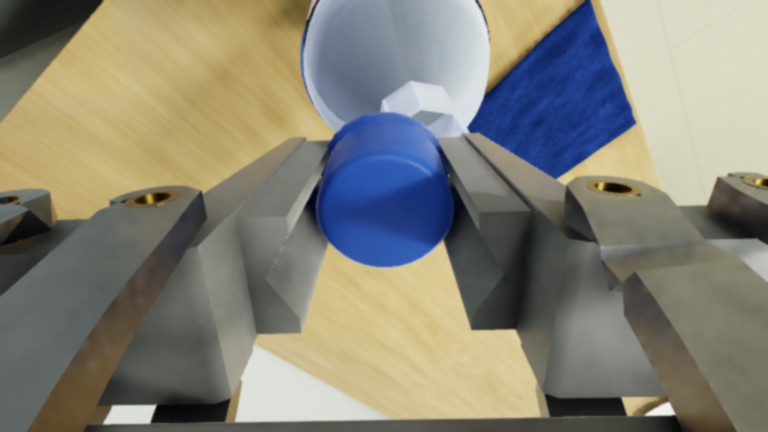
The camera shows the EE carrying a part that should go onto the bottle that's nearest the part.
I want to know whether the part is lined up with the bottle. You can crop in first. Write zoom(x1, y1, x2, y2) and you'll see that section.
zoom(230, 30, 580, 380)
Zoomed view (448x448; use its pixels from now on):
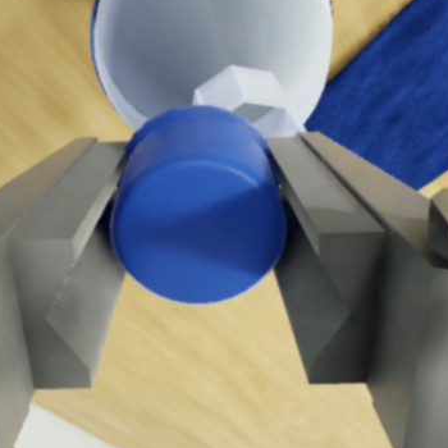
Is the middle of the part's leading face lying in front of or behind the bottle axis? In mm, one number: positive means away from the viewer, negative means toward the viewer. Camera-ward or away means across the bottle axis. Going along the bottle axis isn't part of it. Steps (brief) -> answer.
Leading end at (198, 184), bottle at (251, 151)
Gap along the axis ≈ 14.1 mm
Pushed straight on, it lands at (192, 152)
Its miss has a component of 15.9 px toward the viewer
Scale that way ≈ 3.74 px/mm
Offset = 15.9 / 3.74 = 4.3 mm
Answer: -4.3
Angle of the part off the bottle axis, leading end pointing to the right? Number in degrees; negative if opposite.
3
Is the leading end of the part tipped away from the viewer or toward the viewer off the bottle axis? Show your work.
If it were straight, the part would be seen about 33° from end-on
It's seen about 25° from end-on
Its rear end leans 33 - 25 = 8° toward the viewer, so its leading end points away from the viewer
Answer: away
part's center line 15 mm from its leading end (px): (198, 218)
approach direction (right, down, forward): [-0.09, -0.62, 0.78]
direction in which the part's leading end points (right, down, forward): [0.00, -0.52, 0.85]
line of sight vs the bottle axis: 31°
